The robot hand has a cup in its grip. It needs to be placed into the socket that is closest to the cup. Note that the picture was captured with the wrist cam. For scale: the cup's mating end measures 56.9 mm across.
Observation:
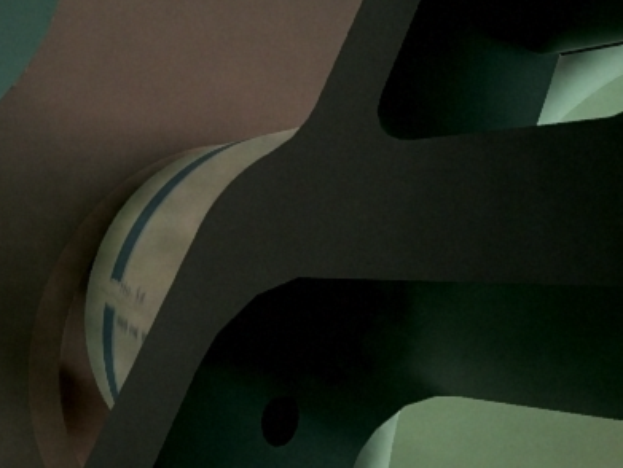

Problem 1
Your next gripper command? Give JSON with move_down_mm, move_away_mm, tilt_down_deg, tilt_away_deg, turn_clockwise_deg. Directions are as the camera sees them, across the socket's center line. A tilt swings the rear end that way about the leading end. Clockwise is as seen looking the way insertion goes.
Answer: {"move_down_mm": 7.7, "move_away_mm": 2.7, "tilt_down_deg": -3, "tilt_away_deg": 3, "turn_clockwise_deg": 0}
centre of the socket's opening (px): [233, 355]
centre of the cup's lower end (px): [241, 306]
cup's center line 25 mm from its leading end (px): [327, 336]
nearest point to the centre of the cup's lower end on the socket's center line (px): [241, 358]
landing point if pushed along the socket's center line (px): [233, 304]
